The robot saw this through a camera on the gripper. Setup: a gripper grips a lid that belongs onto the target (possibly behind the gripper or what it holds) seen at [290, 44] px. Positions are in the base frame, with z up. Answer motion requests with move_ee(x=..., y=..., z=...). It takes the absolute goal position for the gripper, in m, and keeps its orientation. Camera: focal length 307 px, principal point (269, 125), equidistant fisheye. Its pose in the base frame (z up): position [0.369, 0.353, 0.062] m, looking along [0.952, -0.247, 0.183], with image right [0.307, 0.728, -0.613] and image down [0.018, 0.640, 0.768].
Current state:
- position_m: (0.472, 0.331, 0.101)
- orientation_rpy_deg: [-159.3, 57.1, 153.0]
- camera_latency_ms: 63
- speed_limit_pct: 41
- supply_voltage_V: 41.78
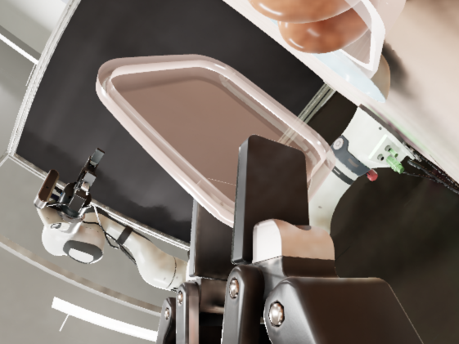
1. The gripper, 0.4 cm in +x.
move_ee(x=0.476, y=0.331, z=0.101)
